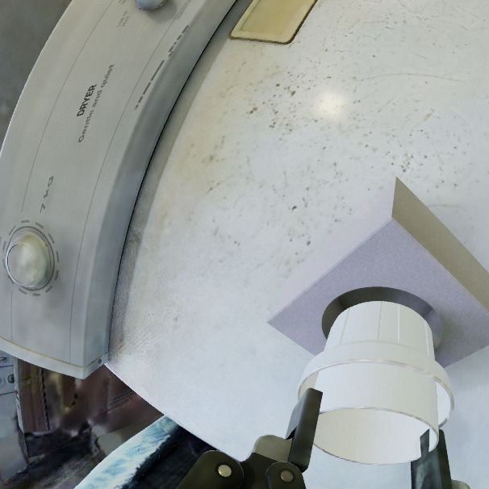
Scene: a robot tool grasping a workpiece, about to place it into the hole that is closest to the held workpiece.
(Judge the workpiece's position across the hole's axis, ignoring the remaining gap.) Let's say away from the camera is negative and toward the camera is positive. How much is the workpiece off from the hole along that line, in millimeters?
+3.5 mm

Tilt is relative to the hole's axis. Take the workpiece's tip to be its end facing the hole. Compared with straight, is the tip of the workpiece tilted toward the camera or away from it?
The tip is tilted 4° away from the camera.

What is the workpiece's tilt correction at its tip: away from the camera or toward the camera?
The tip needs 4° toward the camera.
